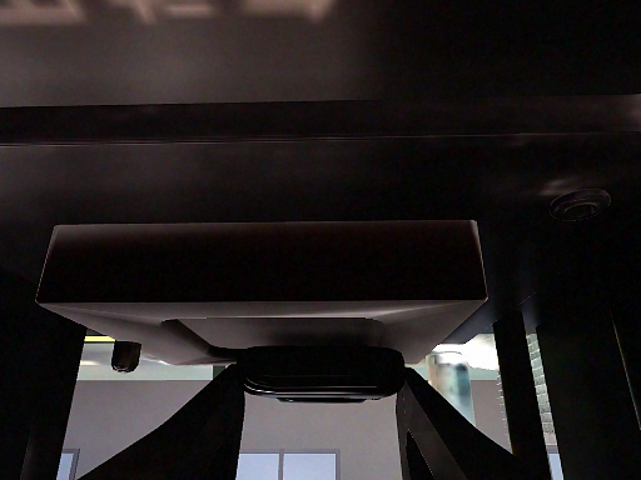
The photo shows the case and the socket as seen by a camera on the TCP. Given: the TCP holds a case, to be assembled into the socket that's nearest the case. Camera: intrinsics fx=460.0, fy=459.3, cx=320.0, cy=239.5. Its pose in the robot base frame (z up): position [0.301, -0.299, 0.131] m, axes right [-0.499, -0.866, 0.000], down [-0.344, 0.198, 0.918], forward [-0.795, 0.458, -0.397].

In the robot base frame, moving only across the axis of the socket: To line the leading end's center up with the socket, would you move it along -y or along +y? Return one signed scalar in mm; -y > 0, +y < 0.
-5.2
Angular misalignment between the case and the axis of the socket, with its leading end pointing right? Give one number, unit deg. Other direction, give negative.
1
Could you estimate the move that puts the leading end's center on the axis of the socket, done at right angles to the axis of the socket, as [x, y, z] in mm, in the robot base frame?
[11.3, 5.2, 0.0]
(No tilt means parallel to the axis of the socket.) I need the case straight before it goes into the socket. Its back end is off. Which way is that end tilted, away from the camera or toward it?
Away from the camera.
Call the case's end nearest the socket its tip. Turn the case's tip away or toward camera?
away
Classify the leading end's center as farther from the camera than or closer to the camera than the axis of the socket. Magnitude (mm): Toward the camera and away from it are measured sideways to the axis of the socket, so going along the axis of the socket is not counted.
6.8 mm farther
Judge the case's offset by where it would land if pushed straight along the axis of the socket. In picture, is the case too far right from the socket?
Yes
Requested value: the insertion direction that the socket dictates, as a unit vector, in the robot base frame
[0.00, 0.00, -1.00]
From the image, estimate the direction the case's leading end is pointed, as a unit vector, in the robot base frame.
[0.04, -0.04, -1.00]
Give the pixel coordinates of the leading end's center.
(322, 356)
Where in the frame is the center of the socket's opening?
(281, 343)
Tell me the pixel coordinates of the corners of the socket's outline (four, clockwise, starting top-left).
(146, 318), (388, 316), (370, 359), (211, 359)
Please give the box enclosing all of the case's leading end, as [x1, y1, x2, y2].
[231, 344, 408, 364]
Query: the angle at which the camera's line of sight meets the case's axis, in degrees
84
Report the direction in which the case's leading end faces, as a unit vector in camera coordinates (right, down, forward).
[0.01, -0.94, 0.35]
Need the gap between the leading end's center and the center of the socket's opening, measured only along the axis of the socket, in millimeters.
2.0
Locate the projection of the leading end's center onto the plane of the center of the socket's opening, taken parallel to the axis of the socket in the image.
(322, 348)
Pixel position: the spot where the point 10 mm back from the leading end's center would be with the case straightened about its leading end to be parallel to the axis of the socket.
(322, 396)
